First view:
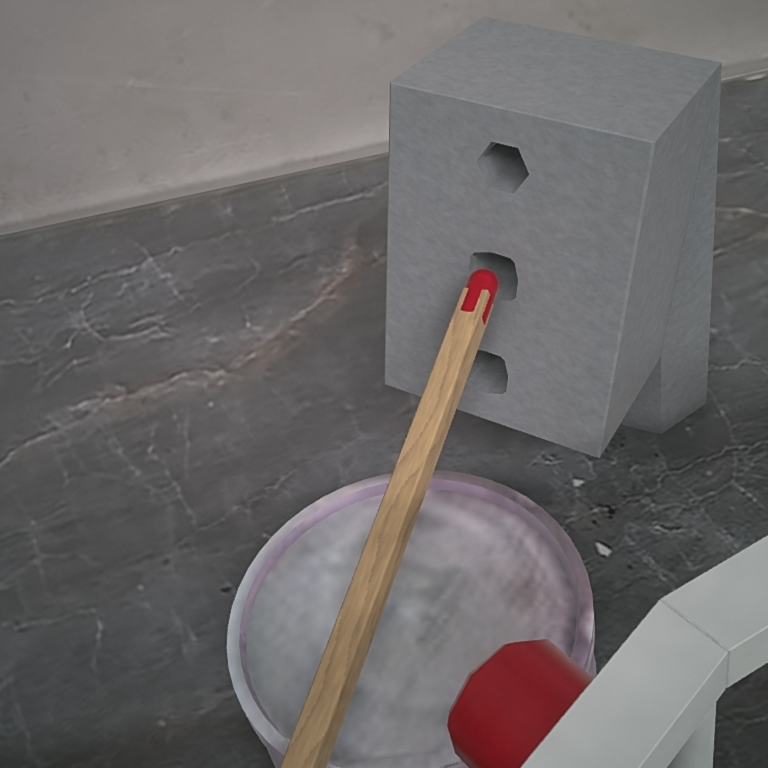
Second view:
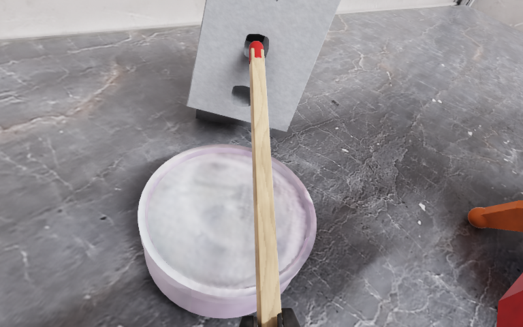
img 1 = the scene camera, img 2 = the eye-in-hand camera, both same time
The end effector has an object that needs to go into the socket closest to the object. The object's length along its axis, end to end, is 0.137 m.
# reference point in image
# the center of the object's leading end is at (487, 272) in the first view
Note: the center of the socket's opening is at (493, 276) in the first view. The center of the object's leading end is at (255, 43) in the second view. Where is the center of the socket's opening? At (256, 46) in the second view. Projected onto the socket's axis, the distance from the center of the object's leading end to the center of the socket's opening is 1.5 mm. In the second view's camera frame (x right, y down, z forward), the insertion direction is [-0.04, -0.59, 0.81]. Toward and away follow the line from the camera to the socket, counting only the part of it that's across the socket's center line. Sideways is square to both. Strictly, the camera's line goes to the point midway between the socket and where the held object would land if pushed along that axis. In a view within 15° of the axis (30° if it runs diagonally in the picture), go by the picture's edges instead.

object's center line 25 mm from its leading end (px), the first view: (454, 360)
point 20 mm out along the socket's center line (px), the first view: (455, 318)
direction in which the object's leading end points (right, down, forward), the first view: [0.33, -0.83, 0.45]
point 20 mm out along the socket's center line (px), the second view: (257, 59)
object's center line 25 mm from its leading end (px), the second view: (257, 80)
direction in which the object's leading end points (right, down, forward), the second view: [-0.04, -0.87, 0.50]
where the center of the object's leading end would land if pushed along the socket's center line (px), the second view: (255, 42)
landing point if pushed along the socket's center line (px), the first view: (490, 269)
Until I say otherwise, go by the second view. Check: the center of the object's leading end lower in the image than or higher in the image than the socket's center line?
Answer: higher
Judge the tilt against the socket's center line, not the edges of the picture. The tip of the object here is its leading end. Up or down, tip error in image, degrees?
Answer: Up 24°
